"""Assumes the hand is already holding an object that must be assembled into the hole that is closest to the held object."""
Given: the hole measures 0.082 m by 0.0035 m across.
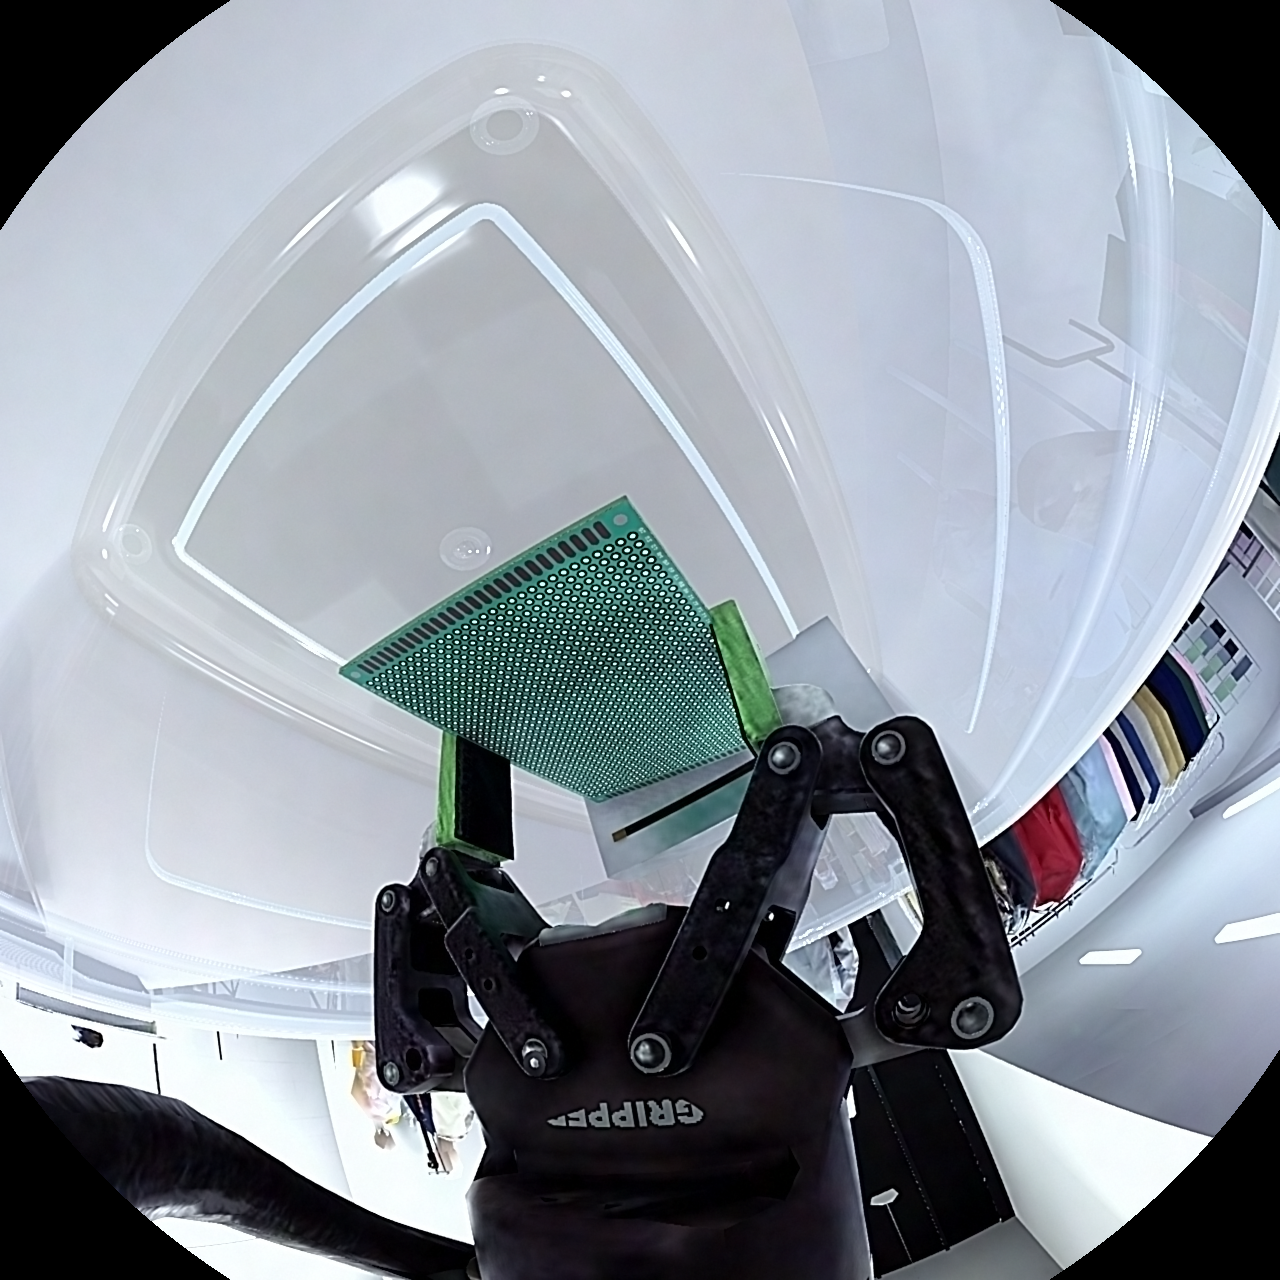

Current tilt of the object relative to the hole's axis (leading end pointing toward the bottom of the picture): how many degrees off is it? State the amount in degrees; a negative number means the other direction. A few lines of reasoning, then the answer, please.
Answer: Leading end at (688, 769)
50 mm back along its center line: (623, 723)
If it were straight, that would be at (621, 724)
The difference has a component of 1.0 px toward the top of the picture
At about 3.13 px/mm, that's 1.0 / 3.13 = 0.3 mm
Its tail end leans asin(0.3 / 50) = 0° that way
Final answer: 0
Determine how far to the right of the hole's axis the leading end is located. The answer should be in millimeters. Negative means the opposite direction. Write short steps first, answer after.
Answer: Leading end at (688, 769), hole at (714, 785)
Gap along the axis ≈ 10.1 mm
Pushed straight in, it lands at (698, 776)
Its miss has a component of 14.9 px left
Scale that way ≈ 2.45 px/mm
Offset = 14.9 / 2.45 = 6.1 mm
Final answer: -6.1
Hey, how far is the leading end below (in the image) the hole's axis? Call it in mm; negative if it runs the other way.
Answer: -4.9
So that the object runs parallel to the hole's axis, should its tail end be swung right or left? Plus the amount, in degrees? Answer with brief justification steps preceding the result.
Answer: Leading end at (688, 769)
50 mm back along its center line: (623, 723)
If it were straight, that would be at (621, 724)
The difference has a component of 2.1 px right
At about 3.01 px/mm, that's 2.1 / 3.01 = 0.7 mm
Its tail end leans asin(0.7 / 50) = 1° that way, so its leading end points left
Final answer: 1° left
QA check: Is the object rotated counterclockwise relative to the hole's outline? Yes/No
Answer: No
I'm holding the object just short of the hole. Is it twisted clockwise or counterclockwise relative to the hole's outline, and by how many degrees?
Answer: Clockwise, 9 degrees.
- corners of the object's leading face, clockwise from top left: (597, 799), (788, 728), (789, 732), (598, 803)
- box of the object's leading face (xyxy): [597, 728, 789, 803]
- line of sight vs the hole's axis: 25°
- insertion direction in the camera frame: [0.47, 0.46, 0.75]
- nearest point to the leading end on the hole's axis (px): (704, 779)
